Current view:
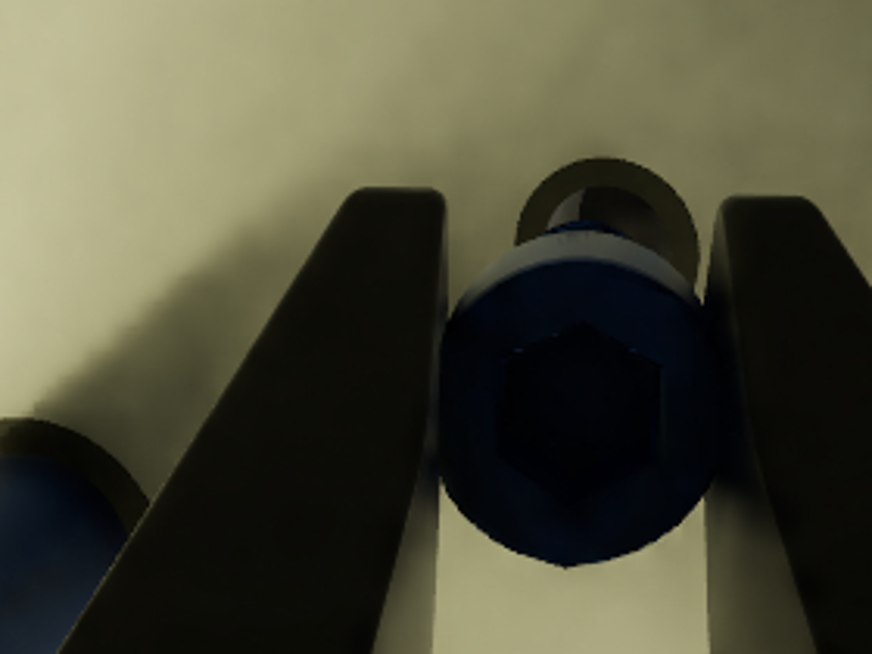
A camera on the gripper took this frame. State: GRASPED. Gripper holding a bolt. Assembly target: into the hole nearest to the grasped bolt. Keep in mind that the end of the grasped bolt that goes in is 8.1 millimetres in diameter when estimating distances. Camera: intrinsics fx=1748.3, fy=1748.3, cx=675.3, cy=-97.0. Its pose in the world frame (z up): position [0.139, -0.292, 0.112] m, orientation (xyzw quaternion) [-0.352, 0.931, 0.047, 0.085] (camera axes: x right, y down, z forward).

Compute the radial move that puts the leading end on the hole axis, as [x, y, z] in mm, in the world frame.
[0.8, 2.7, 0.0]
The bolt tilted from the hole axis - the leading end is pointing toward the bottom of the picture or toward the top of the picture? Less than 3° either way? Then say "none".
Down
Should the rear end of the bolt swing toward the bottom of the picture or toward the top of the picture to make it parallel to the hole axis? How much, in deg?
4° down
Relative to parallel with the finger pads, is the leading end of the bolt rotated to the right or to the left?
Right
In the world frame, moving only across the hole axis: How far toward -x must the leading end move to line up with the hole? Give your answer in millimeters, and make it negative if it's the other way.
-0.8
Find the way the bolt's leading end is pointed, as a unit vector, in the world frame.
[0.13, 0.21, -0.97]
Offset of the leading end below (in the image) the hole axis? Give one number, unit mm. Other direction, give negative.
-1.5
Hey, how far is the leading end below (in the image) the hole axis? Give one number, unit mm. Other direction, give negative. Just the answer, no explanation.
-1.5
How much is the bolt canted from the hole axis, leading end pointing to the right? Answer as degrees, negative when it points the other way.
-14
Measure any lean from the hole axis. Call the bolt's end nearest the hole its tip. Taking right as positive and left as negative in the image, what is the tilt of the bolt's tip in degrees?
-14°
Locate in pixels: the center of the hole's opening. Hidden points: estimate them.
(606, 252)
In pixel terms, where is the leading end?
(582, 289)
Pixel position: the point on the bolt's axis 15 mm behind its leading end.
(580, 344)
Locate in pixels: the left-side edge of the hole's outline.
(541, 249)
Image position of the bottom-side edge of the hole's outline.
(606, 318)
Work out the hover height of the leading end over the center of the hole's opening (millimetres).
15.8
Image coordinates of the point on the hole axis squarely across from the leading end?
(542, 313)
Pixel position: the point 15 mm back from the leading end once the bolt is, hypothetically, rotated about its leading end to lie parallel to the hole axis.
(508, 364)
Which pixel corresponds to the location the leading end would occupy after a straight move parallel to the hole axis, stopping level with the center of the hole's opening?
(641, 231)
